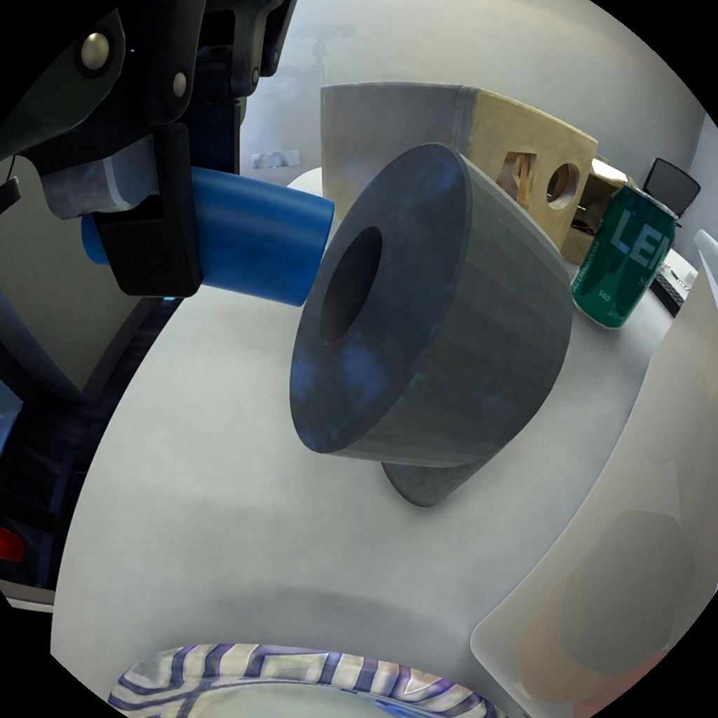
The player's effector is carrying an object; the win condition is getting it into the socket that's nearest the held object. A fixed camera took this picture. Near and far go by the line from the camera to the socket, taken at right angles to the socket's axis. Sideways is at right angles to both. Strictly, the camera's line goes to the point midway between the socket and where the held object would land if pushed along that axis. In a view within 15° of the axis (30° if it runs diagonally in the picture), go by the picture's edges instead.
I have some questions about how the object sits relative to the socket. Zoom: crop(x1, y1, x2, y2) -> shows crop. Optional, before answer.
crop(80, 130, 410, 460)
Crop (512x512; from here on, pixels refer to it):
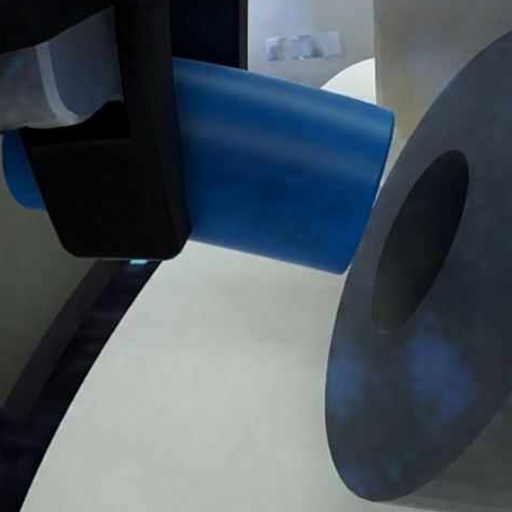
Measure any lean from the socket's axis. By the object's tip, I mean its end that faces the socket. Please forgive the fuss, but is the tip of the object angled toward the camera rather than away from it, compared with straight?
Yes
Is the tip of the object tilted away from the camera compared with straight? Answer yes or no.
no
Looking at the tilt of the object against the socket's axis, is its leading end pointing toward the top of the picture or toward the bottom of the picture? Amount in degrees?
Up, 6.1 degrees
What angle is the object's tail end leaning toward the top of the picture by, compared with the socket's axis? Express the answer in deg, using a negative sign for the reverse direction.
-6.1
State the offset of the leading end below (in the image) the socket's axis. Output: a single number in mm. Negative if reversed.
-4
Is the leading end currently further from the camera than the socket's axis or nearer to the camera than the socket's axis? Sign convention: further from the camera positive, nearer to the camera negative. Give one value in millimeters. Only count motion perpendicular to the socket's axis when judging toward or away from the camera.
-1
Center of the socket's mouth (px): (413, 238)
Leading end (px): (365, 192)
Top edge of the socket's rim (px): (453, 149)
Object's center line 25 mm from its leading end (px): (221, 156)
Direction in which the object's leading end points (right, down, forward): [0.92, 0.20, 0.34]
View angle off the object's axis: 83.4 degrees
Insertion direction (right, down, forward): [0.86, 0.28, 0.43]
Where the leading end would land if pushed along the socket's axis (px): (423, 217)
